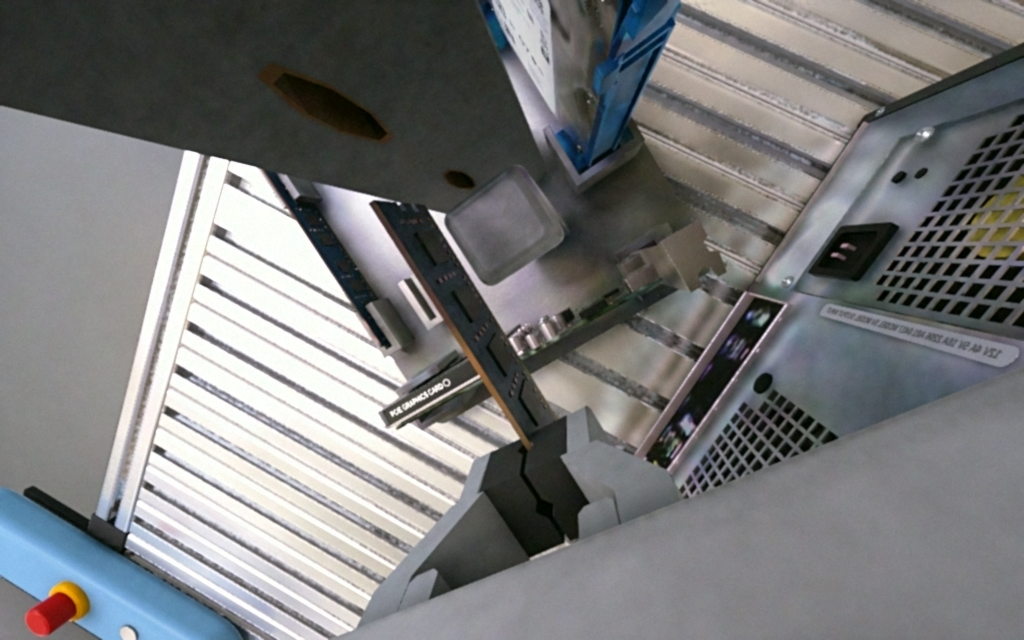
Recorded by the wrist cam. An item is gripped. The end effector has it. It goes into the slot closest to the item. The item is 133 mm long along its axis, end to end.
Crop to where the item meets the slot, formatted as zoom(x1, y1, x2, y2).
zoom(150, 0, 690, 540)
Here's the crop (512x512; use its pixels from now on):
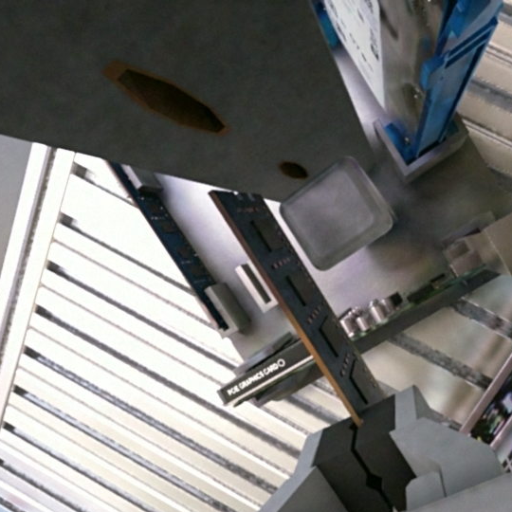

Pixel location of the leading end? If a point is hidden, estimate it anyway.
(238, 193)

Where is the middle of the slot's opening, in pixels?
(181, 108)

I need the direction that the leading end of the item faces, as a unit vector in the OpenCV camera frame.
[-0.52, -0.84, -0.15]

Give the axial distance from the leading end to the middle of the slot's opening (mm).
15.7 mm

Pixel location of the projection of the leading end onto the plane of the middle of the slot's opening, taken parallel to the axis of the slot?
(202, 137)

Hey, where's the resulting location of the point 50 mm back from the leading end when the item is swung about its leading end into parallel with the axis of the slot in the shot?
(347, 364)

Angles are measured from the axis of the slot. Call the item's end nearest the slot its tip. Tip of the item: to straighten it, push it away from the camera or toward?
Away

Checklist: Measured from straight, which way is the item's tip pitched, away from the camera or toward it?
The tip is pitched 5.0° toward the camera.

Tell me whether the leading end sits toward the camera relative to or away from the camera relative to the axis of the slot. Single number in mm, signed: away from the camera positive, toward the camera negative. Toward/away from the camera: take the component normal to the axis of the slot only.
14.2

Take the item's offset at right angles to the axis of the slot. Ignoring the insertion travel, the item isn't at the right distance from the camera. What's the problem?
It's too far from the camera.
